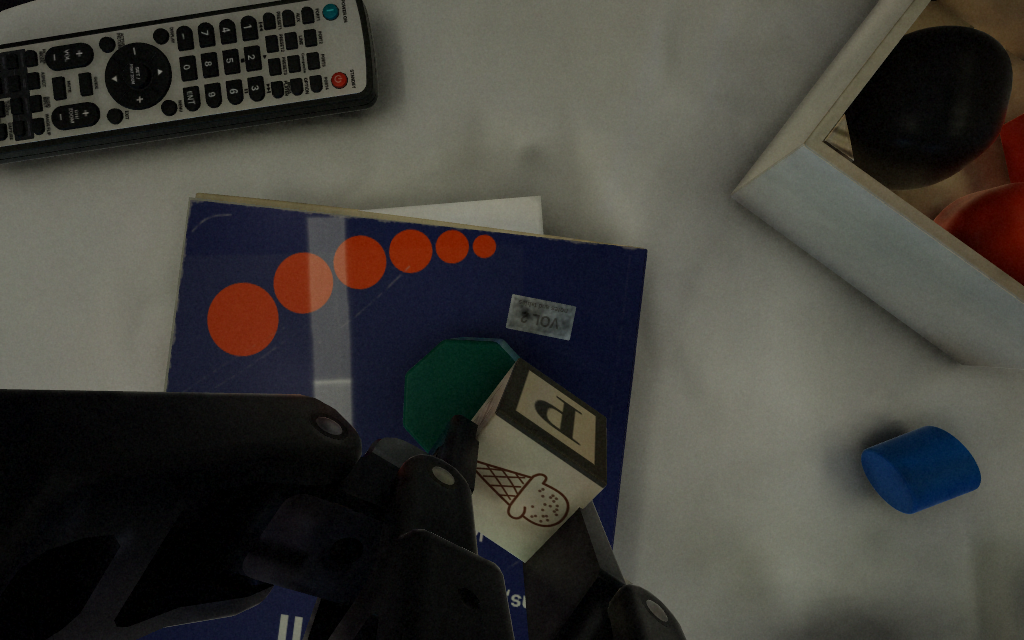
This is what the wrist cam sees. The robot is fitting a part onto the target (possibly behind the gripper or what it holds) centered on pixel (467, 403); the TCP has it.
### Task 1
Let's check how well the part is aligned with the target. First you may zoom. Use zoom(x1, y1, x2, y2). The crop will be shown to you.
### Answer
zoom(340, 130, 850, 640)
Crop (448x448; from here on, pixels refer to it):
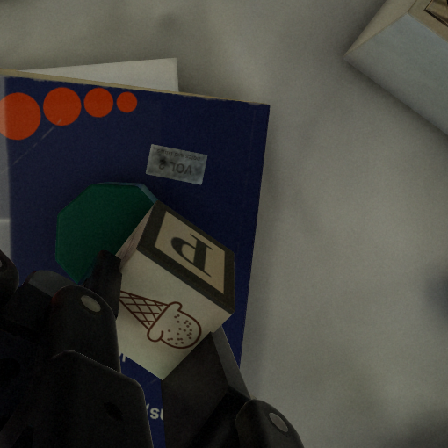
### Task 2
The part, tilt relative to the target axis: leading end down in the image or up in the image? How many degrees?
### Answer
up, 21 degrees
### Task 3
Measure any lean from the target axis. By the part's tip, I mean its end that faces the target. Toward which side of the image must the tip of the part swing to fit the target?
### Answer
Left
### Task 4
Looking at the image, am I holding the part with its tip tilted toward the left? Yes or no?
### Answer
No
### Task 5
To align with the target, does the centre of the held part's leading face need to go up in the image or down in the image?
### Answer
up
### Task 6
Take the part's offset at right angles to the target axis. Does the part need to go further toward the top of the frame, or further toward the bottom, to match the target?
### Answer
Further toward the top
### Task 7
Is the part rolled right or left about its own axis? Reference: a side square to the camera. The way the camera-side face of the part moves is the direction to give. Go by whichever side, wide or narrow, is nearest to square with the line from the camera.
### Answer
right
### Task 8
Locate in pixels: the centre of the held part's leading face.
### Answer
(168, 259)
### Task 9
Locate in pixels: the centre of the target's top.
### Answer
(111, 240)
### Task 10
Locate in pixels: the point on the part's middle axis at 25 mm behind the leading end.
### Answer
(155, 309)
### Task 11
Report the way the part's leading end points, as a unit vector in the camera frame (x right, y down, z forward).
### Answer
[0.18, -0.33, 0.93]
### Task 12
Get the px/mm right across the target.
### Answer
2.9
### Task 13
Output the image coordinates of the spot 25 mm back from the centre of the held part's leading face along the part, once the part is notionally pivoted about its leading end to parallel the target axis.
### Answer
(168, 277)
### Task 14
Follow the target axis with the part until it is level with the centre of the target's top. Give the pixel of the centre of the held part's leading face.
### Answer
(168, 255)
